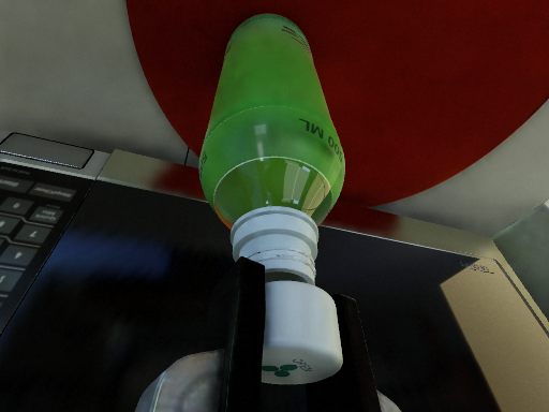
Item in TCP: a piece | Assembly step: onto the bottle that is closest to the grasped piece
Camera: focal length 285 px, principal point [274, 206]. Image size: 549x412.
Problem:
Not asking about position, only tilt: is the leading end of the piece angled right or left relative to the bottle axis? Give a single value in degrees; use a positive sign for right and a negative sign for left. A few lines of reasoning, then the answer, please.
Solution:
Leading end at [285, 306]
10 mm back along its center line: [285, 339]
If it were straight, that would be at [287, 340]
The difference has a component of 1.7 px left
At about 3.55 px/mm, that's 1.7 / 3.55 = 0.5 mm
Its rear end leans asin(0.5 / 10) = 3° that way, so its leading end points right
Answer: 3
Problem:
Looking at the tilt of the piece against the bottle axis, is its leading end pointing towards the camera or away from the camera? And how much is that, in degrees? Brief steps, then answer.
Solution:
If it were straight, the piece would be seen about 65° from end-on
It's seen about 62° from end-on
Its rear end leans 65 - 62 = 3° towards the camera, so its leading end points away from the camera
Answer: 3 deg away
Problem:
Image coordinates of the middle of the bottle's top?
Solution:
[276, 289]
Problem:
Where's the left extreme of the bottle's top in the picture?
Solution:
[237, 290]
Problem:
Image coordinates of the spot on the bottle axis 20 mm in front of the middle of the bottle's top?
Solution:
[278, 356]
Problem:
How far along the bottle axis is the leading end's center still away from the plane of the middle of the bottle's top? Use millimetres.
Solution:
5.9 mm
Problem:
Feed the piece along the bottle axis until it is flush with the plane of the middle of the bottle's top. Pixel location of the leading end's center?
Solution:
[284, 288]
